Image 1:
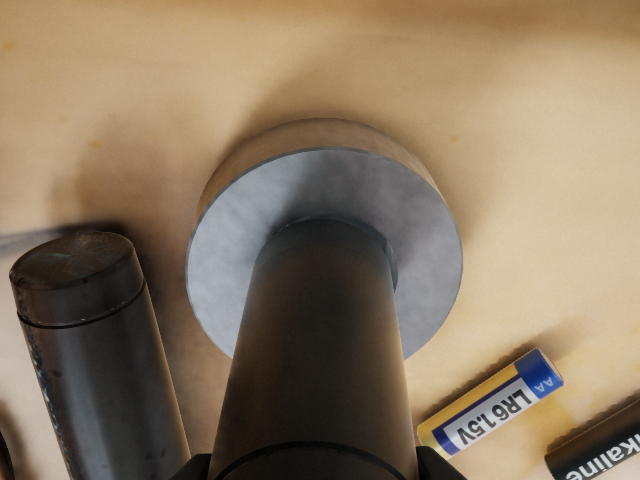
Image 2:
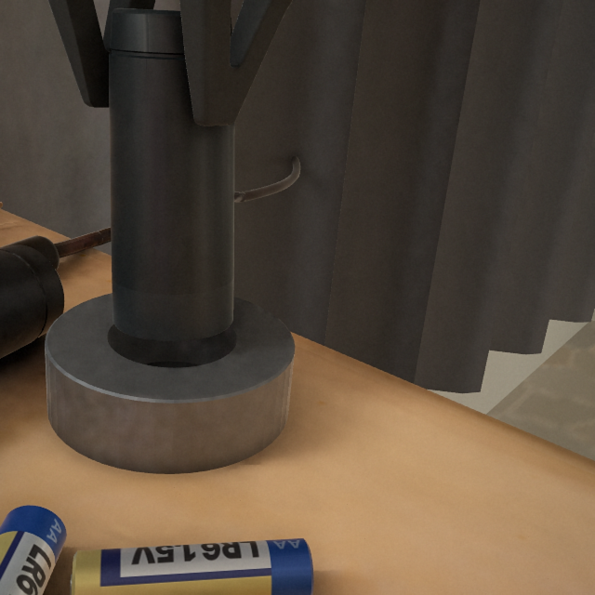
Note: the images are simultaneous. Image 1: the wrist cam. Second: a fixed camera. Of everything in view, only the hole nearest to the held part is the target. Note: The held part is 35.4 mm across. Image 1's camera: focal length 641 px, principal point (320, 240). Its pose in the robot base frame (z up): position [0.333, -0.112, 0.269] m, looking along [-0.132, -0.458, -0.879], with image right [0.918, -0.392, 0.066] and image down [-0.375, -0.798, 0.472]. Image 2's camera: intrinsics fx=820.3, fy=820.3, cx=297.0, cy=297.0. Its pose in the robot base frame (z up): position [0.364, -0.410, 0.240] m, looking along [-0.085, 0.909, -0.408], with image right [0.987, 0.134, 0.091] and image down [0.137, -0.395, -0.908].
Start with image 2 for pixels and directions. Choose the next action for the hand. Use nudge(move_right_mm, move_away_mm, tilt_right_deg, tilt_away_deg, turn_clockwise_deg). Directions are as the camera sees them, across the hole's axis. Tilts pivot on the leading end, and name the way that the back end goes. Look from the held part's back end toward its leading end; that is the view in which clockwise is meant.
nudge(0.0, -2.4, 2, -6, 0)
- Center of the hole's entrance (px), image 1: (326, 279)
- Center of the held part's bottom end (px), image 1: (321, 281)
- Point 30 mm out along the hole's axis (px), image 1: (336, 350)
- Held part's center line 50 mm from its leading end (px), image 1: (316, 413)
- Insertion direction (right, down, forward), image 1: [-0.07, -0.47, 0.88]
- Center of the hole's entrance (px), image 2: (173, 336)
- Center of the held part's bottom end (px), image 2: (173, 319)
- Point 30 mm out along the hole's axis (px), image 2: (176, 241)
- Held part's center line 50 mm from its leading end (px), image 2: (172, 151)
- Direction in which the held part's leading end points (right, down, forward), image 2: [-0.04, 0.95, 0.32]
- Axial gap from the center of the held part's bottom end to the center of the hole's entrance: 0.43 cm
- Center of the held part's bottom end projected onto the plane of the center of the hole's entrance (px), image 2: (173, 332)
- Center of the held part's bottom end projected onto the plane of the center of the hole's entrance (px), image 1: (320, 273)
